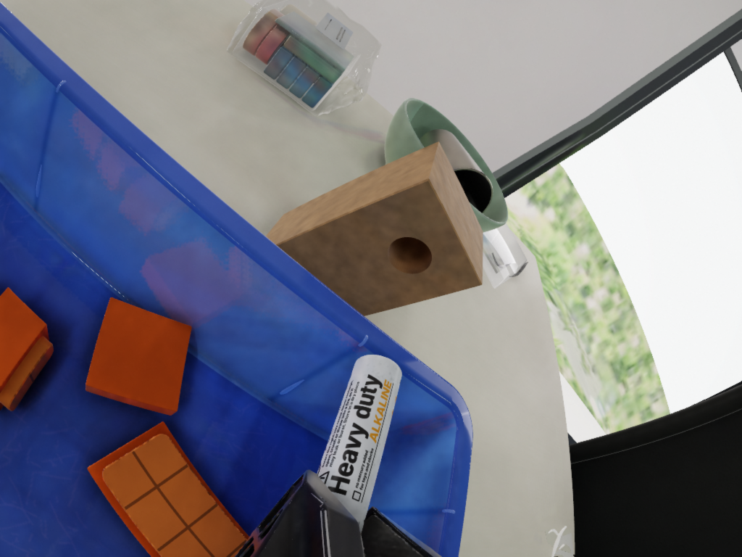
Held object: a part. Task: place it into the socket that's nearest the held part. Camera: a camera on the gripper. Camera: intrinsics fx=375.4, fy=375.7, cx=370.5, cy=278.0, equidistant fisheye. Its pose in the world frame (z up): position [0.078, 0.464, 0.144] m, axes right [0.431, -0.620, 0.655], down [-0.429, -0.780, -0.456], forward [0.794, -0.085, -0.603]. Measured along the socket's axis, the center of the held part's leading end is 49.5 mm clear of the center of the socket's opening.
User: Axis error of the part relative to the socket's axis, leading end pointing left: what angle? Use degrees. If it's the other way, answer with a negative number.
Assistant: 0
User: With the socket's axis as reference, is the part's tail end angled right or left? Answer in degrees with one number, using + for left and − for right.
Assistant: 0
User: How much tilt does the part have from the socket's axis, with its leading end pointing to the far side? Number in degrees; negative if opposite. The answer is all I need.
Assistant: 0
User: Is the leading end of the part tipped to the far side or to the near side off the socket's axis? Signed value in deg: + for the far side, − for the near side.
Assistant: 0
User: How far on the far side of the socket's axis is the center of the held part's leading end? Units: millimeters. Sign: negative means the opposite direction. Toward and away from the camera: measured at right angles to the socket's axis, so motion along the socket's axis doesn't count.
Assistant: +4.7
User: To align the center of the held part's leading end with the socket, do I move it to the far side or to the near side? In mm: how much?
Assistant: 4.7 mm to the near side
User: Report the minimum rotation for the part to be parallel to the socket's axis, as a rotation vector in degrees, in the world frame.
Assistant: [0, 0, 0]
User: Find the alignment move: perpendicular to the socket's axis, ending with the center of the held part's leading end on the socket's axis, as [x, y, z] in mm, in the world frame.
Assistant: [-0.8, 2.8, 3.6]
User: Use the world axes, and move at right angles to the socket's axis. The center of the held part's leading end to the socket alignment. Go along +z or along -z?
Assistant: +z
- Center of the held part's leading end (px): (378, 368)
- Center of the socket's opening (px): (409, 256)
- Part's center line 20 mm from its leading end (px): (361, 427)
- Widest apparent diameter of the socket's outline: 45 px
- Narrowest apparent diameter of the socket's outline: 36 px
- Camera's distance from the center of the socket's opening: 14.2 cm
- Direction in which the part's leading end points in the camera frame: [0.24, -0.63, 0.74]
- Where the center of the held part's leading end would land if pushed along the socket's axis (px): (408, 265)
